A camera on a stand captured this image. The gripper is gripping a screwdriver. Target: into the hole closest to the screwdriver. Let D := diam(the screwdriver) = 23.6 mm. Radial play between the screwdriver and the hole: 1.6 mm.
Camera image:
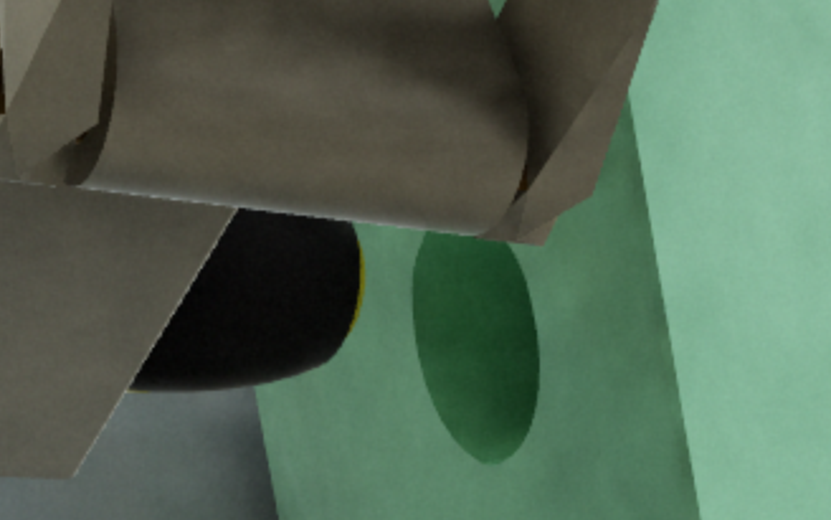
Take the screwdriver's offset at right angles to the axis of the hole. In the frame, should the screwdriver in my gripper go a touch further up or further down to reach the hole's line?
down

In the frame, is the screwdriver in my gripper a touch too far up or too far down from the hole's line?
up

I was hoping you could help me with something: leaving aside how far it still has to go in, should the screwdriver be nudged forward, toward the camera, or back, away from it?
back

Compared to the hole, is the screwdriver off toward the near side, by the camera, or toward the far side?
Toward the near side, 4 mm.

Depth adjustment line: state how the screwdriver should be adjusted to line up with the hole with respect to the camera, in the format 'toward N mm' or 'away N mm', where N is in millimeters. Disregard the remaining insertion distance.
away 4 mm

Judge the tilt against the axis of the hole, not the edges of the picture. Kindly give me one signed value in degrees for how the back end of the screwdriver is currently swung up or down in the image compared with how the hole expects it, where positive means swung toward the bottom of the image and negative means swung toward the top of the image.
-13°

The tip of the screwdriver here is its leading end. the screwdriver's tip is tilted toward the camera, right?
no
